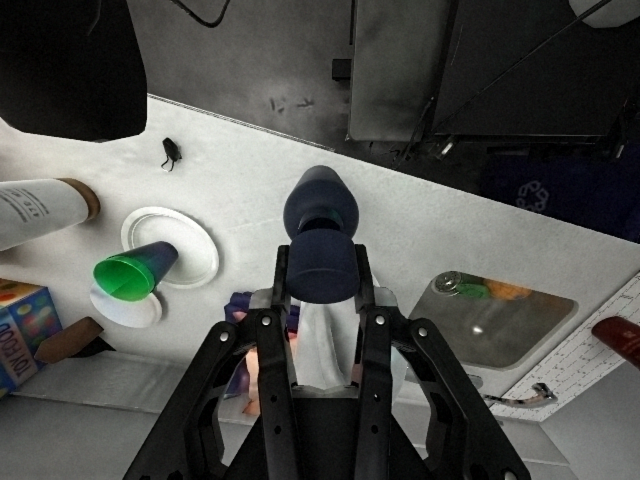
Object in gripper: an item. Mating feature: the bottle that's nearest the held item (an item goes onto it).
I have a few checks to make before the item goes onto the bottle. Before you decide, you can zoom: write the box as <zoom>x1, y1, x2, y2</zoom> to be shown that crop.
<zoom>250, 190, 400, 340</zoom>
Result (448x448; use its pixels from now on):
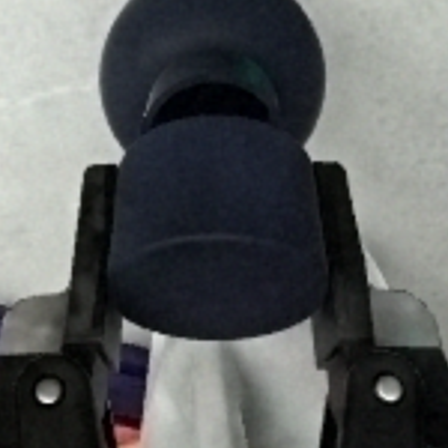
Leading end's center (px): [215, 178]
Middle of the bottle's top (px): [213, 144]
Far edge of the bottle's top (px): [215, 209]
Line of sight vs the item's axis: 53°
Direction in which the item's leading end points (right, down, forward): [0.00, -0.76, 0.65]
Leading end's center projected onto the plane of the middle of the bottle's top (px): [215, 145]
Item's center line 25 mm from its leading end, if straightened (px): [217, 243]
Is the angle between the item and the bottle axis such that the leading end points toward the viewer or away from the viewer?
Toward
